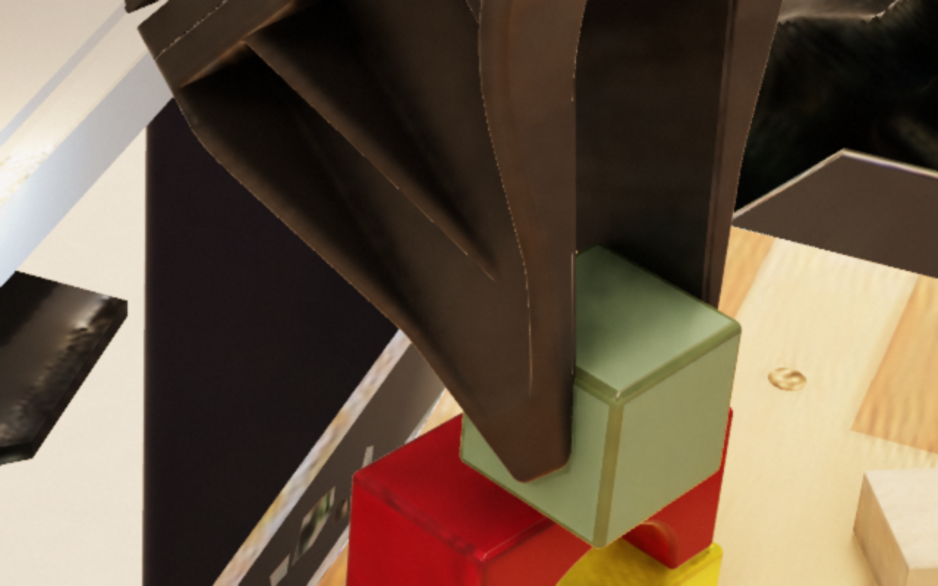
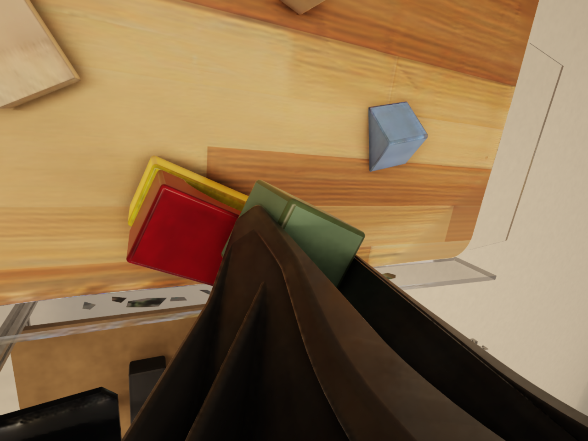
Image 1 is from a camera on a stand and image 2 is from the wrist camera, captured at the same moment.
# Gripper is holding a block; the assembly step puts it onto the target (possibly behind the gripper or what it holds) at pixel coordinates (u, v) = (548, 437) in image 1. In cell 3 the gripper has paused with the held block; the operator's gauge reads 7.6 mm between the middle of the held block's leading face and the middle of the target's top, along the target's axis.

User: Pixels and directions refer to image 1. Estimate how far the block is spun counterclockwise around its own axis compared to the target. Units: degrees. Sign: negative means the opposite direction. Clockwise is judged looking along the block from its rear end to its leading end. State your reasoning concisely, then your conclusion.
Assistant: Across its leading end, its midline runs from x=519, y=423 to x=662, y=513
Matched to the target, that would run from x=519, y=423 to x=661, y=514
So it's rolled about 0°
Answer: 0
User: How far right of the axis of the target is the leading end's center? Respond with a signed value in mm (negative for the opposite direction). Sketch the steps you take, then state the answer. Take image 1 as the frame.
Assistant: Leading end at x=589, y=467, target at x=548, y=437
Gap along the axis ≈ 7.6 mm
Pushed straight on, it lands at x=584, y=506
Its miss has a component of 43.9 px right
Scale that way ≈ 6.33 px/mm
Offset = 43.9 / 6.33 = 6.9 mm
Answer: 6.9
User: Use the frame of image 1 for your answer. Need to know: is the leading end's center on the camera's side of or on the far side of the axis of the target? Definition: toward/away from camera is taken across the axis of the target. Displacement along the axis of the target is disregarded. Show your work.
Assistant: Image 1: leading end at x=589, y=467, target at x=548, y=437
Image 2: leading end at x=272, y=230, target at x=227, y=252
Let g be the gap along the axis, d the offset away from image 1's camera, and s the offset to the right in image 1
s ≈ 6.9 mm
In image 1 it looks -3.8 mm out along the axis: 0.8 g + 0.6 d - 0.01 s = -3.8
In image 2 it looks 17.8 mm across the axis (right is positive): -0.97 d + 0.26 s = 17.8
Solving: g = 7.7 mm, d = -16.5 mm
Answer: Camera's side
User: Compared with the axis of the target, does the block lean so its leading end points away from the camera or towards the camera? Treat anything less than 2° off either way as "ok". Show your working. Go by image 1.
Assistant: If it were straight, the block would be seen about 53° from end-on
It's seen about 52° from end-on
Its rear end leans 53 - 52 = 1° towards the camera, so its leading end points away from the camera
Answer: ok
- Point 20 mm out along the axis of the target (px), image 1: x=560, y=335
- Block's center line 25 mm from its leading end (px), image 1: x=605, y=336
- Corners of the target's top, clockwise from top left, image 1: x=348, y=471, x=604, y=328, x=738, y=406, x=484, y=562
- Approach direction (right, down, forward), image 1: [-0.08, 0.83, 0.55]
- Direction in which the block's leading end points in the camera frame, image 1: [-0.07, 0.82, 0.57]
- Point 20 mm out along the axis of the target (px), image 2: x=241, y=277
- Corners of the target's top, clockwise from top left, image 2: x=162, y=183, x=308, y=244, x=275, y=305, x=124, y=263
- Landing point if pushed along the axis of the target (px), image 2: x=265, y=224
